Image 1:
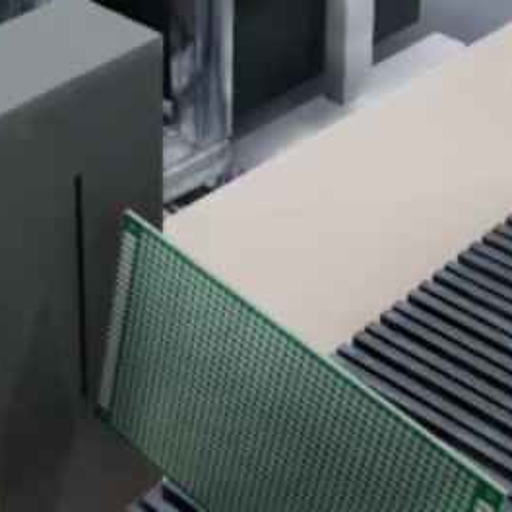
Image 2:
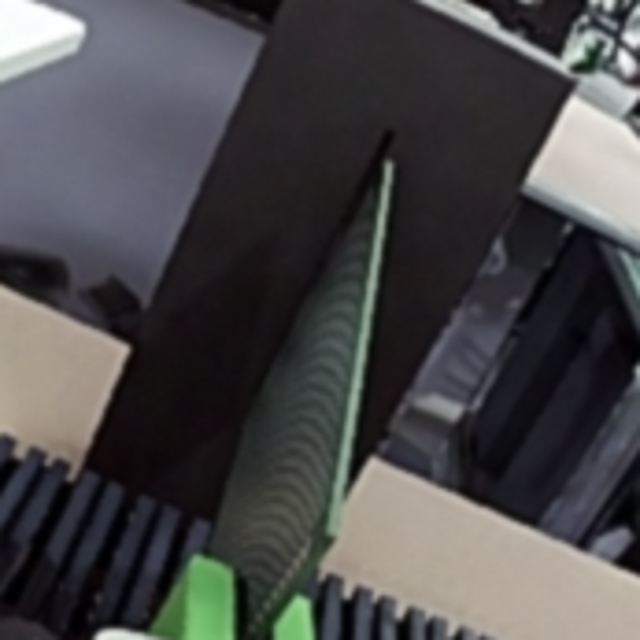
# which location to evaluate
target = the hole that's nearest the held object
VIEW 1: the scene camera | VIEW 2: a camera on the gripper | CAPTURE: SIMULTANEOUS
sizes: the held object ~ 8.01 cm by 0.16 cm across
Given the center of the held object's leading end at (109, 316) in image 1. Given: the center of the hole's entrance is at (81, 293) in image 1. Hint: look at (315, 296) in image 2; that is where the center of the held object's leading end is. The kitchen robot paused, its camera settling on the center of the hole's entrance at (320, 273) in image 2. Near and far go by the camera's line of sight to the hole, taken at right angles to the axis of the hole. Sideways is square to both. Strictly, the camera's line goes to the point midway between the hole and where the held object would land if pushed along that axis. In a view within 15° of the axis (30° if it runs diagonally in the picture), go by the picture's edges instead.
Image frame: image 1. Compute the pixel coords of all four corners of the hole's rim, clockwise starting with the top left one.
(74, 177), (81, 174), (87, 400), (81, 404)

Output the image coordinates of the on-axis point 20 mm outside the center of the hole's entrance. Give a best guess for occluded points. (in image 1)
(130, 325)

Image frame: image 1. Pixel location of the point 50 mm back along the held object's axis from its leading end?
(243, 424)

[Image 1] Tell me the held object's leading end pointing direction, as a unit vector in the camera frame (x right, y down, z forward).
[-0.69, -0.44, 0.57]

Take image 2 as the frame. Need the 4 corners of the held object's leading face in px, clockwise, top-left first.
(386, 159), (393, 163), (254, 413), (248, 410)

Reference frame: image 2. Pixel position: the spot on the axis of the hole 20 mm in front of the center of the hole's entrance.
(314, 302)

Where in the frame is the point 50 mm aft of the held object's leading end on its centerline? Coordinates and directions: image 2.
(285, 421)

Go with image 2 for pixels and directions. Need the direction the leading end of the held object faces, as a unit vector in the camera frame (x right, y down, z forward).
[0.18, -0.55, 0.82]

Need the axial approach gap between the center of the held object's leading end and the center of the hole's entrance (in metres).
0.011 m

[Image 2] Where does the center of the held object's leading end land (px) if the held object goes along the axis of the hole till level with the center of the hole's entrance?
(319, 280)

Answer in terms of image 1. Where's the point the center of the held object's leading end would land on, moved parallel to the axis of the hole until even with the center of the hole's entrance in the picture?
(82, 298)

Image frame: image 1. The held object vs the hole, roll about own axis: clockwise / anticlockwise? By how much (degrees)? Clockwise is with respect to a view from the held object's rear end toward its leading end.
clockwise, 1°

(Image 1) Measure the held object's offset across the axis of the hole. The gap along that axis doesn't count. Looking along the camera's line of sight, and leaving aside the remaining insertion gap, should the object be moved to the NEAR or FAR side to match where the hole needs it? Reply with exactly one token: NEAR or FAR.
NEAR

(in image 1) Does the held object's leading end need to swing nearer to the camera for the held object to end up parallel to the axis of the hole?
no

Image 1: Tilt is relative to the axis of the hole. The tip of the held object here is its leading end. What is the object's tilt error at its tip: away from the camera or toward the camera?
The tip is off by 8° toward the camera.

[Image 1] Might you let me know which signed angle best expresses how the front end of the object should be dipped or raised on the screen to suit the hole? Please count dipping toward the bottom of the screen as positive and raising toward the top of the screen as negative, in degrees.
+5°

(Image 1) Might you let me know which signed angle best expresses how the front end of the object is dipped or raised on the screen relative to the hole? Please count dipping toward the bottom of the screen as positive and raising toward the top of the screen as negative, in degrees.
-5°

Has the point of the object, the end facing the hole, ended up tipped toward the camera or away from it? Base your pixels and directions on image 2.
Toward the camera

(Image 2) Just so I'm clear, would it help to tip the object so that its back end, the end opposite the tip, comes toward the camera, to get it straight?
Yes
